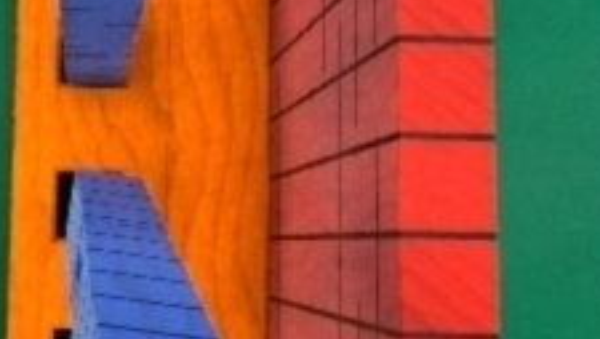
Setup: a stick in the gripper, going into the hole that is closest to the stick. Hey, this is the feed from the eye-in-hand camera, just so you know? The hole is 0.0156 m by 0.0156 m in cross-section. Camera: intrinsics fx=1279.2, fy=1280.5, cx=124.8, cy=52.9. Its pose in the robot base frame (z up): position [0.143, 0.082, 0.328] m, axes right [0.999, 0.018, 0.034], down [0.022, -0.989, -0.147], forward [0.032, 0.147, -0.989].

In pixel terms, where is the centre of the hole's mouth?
(89, 204)

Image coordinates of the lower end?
(104, 206)

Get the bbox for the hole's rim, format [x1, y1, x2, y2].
[53, 168, 125, 241]

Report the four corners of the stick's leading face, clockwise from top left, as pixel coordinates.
(76, 168), (143, 177), (132, 244), (66, 234)

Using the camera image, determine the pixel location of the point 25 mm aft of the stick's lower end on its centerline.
(109, 228)

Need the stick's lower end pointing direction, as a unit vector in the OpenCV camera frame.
[-0.06, -0.04, 1.00]

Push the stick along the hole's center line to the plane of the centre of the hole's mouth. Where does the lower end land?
(102, 210)

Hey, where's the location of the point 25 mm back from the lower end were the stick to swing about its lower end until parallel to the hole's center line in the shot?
(107, 202)

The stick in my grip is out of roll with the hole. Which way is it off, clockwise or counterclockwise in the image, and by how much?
Clockwise, by 7.3°.

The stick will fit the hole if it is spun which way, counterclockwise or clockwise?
counterclockwise

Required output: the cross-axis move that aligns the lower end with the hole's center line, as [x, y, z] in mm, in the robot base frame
[-2.9, 1.2, 0.0]

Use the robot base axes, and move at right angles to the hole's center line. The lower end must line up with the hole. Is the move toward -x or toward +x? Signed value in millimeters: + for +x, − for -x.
-2.9

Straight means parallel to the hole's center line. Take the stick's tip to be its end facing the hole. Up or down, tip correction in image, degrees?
Down 11.0°

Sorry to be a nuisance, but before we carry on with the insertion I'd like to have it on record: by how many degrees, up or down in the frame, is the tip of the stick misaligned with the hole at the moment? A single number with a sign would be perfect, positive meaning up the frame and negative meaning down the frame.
+11.0°

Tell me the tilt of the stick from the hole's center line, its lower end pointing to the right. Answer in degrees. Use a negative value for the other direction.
-1.2

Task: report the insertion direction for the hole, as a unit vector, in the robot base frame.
[0.00, 0.00, -1.00]

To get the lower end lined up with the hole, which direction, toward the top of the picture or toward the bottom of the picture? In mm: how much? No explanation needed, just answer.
1.3 mm up

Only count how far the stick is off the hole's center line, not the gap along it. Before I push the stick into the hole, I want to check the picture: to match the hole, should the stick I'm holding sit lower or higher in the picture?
higher

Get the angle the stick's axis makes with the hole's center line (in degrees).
11.1
